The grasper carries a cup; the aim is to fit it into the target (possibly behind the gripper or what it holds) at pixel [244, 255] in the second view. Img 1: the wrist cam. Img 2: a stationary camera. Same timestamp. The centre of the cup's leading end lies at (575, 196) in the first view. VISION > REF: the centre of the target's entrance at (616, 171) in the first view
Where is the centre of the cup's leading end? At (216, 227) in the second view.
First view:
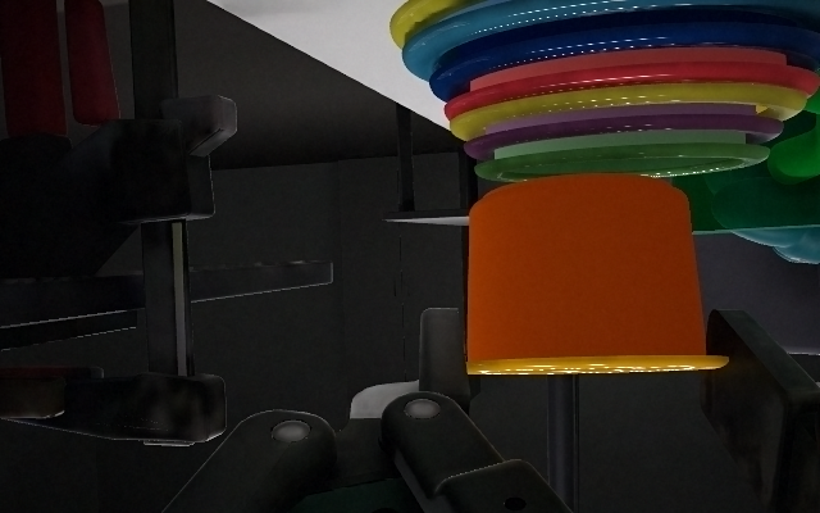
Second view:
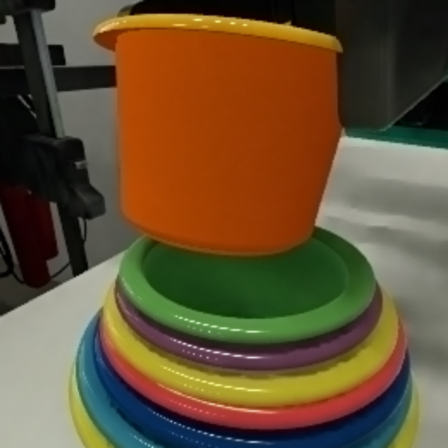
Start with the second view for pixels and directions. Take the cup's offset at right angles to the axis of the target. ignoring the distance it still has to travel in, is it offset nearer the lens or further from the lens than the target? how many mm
further from the lens, 4.7 mm
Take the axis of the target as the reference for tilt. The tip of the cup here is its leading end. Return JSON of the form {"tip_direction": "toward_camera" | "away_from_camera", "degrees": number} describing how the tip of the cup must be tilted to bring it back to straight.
{"tip_direction": "away_from_camera", "degrees": 7}
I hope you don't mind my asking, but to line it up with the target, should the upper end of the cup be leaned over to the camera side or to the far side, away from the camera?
Camera side
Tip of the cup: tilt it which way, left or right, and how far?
6° to the right
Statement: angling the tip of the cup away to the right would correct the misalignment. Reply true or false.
true
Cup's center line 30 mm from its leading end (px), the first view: (583, 350)
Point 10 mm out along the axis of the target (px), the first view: (618, 222)
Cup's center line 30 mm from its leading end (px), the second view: (234, 74)
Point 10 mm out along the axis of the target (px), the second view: (246, 211)
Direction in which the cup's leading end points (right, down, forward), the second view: [-0.11, 0.89, 0.43]
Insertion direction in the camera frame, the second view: [0.00, 0.84, 0.54]
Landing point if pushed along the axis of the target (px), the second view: (216, 245)
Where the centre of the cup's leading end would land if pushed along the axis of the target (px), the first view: (574, 173)
